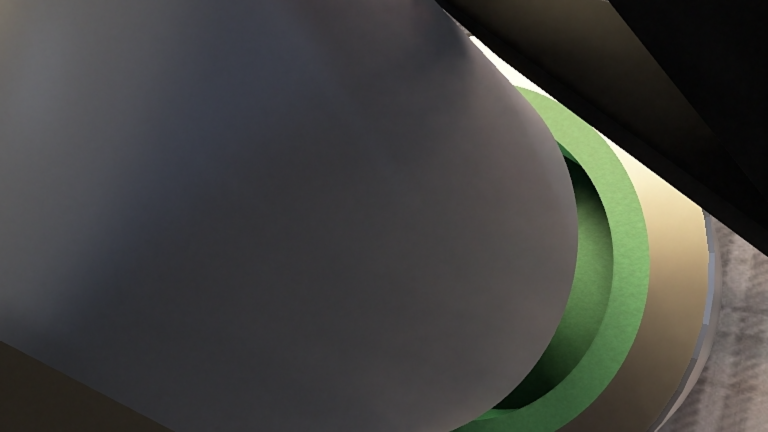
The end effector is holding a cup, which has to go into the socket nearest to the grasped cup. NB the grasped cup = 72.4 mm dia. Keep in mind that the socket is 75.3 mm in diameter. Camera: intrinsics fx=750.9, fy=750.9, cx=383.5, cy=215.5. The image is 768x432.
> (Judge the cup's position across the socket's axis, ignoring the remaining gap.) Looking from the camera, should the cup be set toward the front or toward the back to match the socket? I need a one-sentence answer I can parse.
It should be set toward the back.
